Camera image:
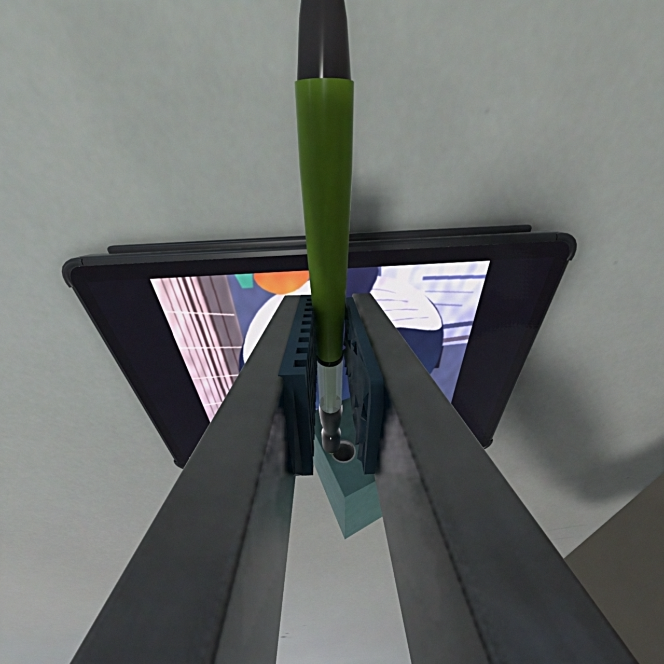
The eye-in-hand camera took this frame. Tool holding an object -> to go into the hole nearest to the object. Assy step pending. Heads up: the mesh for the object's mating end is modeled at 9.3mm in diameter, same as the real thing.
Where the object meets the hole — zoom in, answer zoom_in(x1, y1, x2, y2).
zoom_in(290, 370, 390, 470)
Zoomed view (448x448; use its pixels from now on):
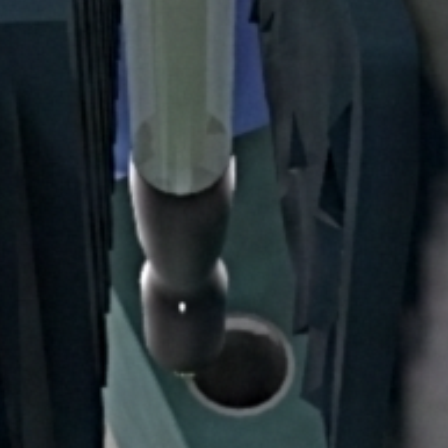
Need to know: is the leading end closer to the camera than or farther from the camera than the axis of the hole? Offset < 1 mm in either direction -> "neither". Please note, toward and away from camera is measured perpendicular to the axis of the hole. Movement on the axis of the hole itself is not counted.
neither
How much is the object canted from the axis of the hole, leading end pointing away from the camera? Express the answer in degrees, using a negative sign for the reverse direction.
13
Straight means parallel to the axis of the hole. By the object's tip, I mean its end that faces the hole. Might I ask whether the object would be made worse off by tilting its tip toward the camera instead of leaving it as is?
No
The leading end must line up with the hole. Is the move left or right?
Right
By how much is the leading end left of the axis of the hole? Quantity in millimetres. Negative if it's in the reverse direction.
6
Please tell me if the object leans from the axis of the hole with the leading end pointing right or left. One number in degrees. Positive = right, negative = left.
-1
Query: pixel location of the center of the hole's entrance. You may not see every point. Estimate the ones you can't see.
(238, 361)
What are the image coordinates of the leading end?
(185, 337)
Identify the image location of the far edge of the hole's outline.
(236, 317)
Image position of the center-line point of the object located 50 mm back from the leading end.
(180, 86)
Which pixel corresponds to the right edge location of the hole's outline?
(288, 361)
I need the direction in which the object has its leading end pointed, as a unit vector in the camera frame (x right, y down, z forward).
[0.01, 0.75, 0.66]
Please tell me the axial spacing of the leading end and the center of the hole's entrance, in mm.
4 mm
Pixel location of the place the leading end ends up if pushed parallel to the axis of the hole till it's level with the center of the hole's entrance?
(186, 358)
